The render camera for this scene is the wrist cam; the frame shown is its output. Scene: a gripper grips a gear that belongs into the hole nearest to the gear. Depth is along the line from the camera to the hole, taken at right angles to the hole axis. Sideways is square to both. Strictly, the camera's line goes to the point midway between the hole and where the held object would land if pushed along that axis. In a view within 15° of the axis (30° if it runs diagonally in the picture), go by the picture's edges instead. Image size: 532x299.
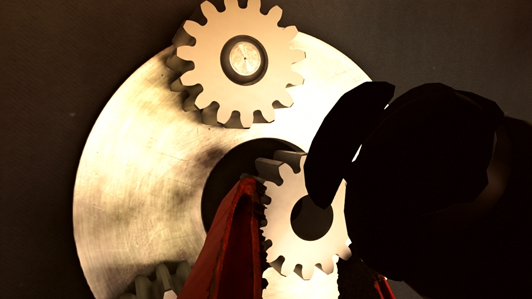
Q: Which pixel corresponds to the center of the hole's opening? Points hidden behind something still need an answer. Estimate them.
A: (266, 203)

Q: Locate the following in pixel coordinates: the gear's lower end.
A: (284, 204)

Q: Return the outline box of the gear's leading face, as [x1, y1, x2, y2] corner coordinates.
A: [231, 150, 332, 258]

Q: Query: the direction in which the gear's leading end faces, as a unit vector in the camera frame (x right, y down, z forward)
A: [-0.33, -0.05, 0.94]

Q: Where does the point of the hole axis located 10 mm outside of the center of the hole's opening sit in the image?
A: (275, 208)

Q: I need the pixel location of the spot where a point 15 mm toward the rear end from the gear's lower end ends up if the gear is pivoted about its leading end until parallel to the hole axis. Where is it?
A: (300, 212)

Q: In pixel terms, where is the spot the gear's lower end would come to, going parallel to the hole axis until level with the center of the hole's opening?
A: (282, 203)

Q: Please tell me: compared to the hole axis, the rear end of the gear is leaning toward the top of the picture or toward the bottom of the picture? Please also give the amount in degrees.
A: 0 degrees

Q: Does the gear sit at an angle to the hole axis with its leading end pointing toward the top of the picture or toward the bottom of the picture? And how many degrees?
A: 0 degrees

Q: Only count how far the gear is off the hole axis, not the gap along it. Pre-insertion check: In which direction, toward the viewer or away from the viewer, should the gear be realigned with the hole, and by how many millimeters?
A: Toward the viewer, 5.9 mm

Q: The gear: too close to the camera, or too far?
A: Too far

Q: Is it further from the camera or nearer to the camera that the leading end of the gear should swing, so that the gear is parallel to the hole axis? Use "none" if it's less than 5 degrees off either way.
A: none

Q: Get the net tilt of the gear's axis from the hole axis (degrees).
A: 1
